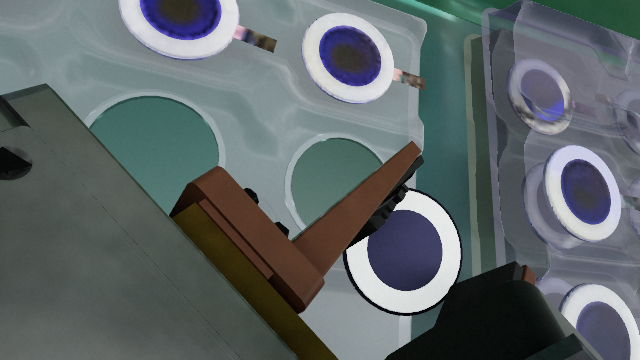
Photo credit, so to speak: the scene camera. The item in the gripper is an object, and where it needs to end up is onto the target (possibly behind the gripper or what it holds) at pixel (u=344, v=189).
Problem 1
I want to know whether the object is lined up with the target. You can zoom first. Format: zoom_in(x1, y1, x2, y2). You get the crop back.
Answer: zoom_in(210, 10, 560, 360)
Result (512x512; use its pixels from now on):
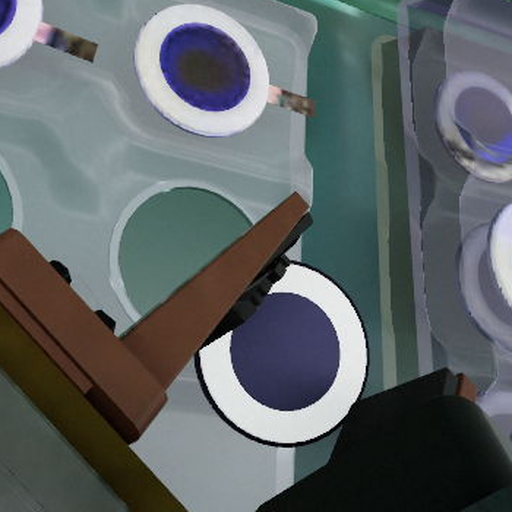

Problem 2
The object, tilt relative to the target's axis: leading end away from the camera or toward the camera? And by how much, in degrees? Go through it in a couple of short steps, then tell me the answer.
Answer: If it were straight, the object would be seen about 31° from end-on
It's seen about 23° from end-on
Its rear end leans 31 - 23 = 8° toward the camera, so its leading end points away from the camera
Final answer: away, 8°

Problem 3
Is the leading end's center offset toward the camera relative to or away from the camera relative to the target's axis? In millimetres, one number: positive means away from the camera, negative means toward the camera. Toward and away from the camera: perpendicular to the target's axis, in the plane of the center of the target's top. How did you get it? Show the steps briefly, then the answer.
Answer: Leading end at (281, 350), target at (196, 262)
Gap along the axis ≈ 14.8 mm
Pushed straight on, it lands at (252, 354)
Its miss has a component of 22.3 px away from the camera
Scale that way ≈ 3.42 px/mm
Offset = 22.3 / 3.42 = 6.5 mm
Final answer: 6.5

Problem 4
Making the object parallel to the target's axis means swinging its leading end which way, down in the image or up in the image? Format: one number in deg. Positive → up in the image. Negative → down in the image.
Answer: -1

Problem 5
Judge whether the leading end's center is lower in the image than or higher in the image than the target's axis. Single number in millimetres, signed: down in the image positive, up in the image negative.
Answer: 27.3

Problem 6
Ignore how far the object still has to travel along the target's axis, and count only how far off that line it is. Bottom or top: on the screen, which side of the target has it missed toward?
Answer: bottom
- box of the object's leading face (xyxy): [193, 260, 364, 445]
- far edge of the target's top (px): (270, 240)
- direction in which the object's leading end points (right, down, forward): [-0.19, 0.18, 0.97]
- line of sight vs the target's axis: 26°
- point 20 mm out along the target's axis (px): (229, 243)
